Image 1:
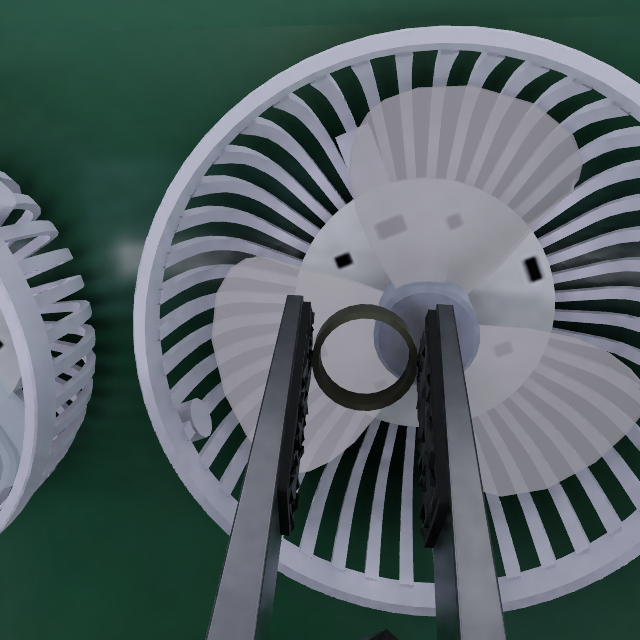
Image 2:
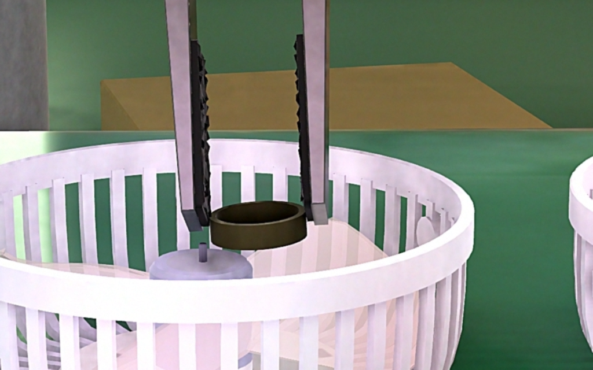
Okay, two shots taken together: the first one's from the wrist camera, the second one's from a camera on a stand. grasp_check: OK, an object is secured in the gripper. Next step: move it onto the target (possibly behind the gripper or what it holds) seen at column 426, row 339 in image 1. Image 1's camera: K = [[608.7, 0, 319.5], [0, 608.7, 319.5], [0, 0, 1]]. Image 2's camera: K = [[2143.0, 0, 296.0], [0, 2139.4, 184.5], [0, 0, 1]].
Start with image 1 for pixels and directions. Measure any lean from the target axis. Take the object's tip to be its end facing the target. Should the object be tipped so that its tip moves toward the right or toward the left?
Its tip should move toward the right.
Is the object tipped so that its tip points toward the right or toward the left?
Its tip points toward the left.
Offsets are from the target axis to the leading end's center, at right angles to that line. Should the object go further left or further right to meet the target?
right
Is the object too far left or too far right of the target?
left
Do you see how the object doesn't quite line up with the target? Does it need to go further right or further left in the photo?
It needs to go further right.
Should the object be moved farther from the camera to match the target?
No
